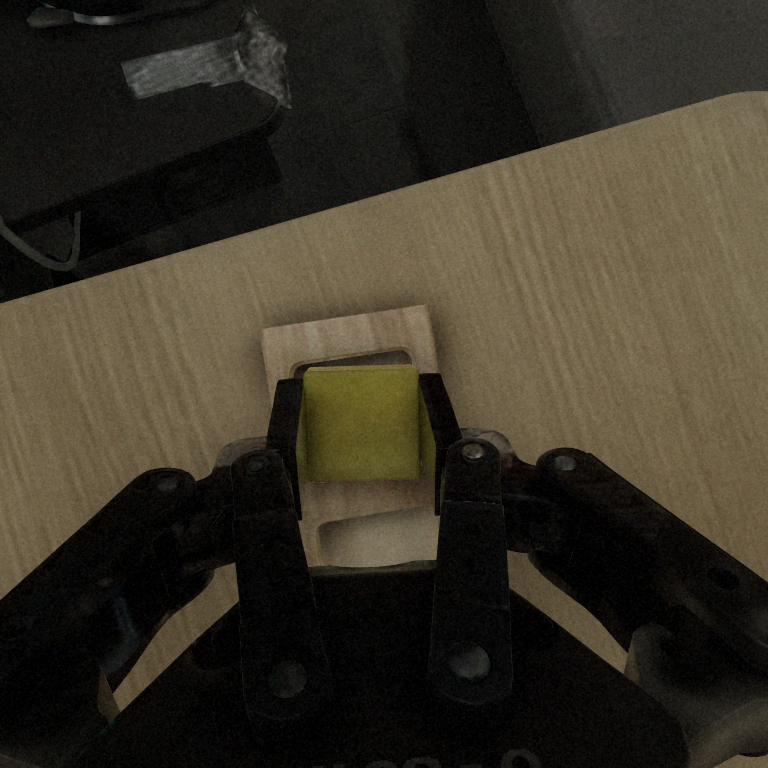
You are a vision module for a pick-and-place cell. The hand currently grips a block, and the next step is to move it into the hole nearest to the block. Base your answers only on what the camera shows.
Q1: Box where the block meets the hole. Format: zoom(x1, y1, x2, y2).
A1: zoom(190, 300, 420, 530)
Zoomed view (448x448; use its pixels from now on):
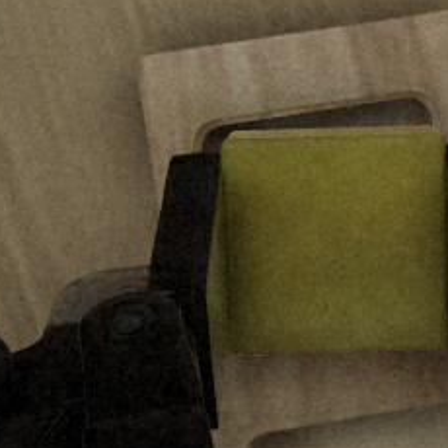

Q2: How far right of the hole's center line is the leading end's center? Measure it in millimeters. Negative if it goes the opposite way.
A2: 0.5

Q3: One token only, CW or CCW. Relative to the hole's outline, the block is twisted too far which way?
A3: CW

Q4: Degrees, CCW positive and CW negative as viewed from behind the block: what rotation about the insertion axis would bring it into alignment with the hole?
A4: 7°

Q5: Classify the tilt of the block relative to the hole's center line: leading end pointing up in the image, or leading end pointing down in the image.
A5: up

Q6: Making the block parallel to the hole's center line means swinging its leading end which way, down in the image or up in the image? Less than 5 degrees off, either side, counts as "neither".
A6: down

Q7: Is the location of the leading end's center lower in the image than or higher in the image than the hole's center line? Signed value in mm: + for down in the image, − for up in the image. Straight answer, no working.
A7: 0.4

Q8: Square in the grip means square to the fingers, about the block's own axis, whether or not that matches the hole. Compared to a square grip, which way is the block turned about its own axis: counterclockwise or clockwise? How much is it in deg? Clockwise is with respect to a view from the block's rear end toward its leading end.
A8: 1 degree clockwise

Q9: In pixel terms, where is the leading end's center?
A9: (335, 227)

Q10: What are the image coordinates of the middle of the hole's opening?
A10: (331, 223)

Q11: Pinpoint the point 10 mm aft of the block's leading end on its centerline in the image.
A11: (336, 237)

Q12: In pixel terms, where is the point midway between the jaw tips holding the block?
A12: (333, 201)

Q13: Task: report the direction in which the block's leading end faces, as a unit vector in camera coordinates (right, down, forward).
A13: [-0.05, -0.10, 0.99]

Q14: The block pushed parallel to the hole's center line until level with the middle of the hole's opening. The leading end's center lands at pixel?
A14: (334, 226)

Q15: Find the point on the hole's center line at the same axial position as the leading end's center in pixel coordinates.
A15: (332, 224)
